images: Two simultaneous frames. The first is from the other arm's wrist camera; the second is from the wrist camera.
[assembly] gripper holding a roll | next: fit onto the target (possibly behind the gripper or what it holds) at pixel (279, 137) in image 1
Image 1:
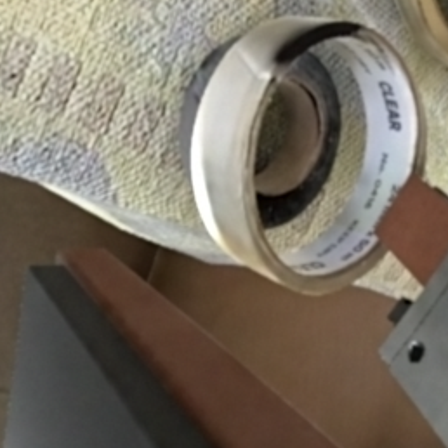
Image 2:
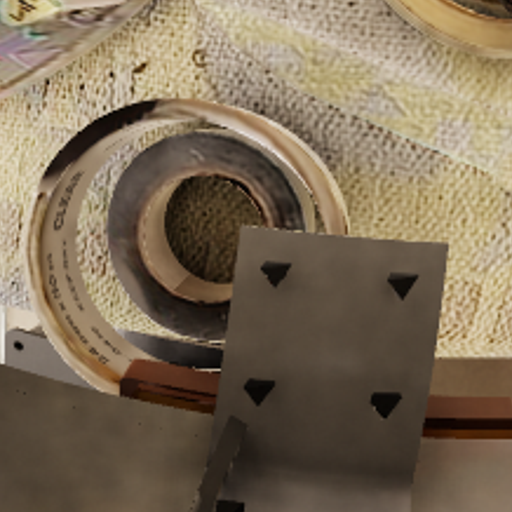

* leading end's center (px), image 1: [293, 144]
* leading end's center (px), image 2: [199, 245]
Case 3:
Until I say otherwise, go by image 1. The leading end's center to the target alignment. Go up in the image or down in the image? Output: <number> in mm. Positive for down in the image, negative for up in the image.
-0.8
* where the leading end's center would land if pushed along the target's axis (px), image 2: [205, 241]
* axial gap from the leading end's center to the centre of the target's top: 8.2 mm
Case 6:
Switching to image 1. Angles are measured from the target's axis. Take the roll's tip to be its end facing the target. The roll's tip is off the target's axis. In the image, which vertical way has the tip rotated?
Down
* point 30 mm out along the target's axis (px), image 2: [178, 256]
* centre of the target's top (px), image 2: [203, 238]
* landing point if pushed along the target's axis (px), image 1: [279, 139]
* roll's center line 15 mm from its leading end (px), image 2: [187, 252]
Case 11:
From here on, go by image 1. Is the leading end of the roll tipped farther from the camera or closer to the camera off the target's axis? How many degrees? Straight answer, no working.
1° closer
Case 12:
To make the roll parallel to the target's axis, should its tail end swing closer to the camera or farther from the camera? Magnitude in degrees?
1° closer
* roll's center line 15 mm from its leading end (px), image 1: [320, 151]
